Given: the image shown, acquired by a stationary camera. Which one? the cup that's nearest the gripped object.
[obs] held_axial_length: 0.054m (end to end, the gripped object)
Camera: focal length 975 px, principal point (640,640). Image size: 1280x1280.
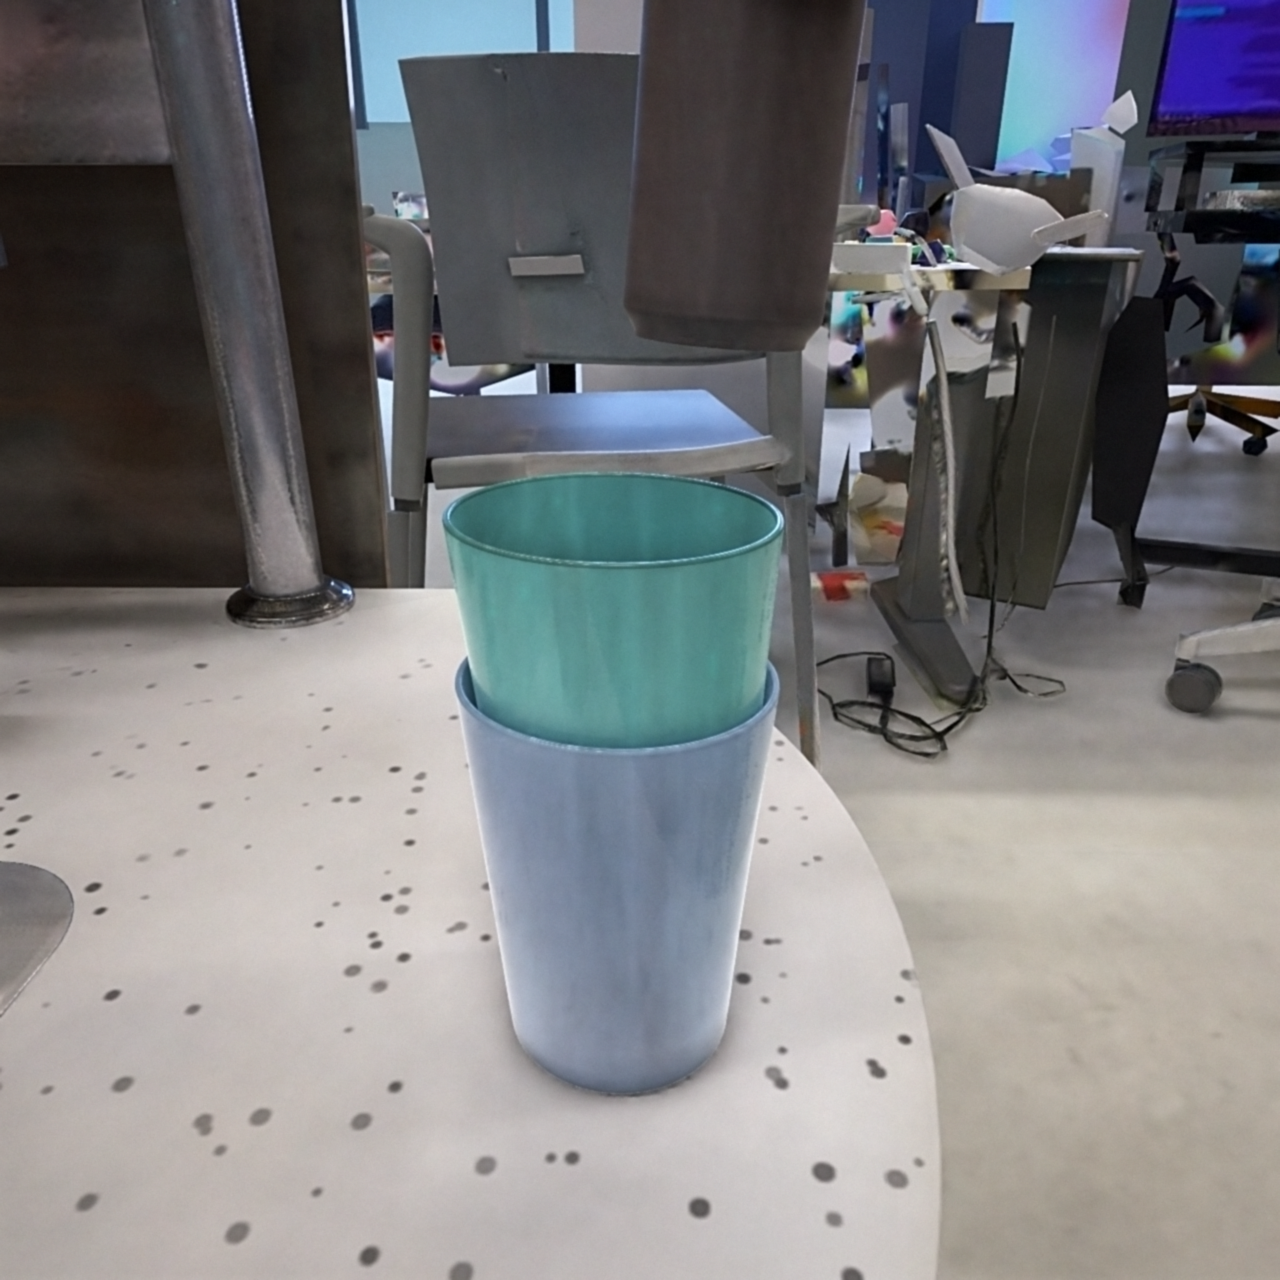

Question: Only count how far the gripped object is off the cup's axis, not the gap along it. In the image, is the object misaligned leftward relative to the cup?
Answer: No

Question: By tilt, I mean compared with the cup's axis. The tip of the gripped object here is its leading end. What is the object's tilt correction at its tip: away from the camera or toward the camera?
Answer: The tip needs 2.0° away from the camera.

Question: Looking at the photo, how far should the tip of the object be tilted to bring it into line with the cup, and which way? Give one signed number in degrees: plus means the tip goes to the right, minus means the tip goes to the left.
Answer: 4.3°

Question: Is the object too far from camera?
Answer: Yes

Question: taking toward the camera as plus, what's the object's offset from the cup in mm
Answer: -10.0 mm

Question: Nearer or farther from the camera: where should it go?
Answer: nearer
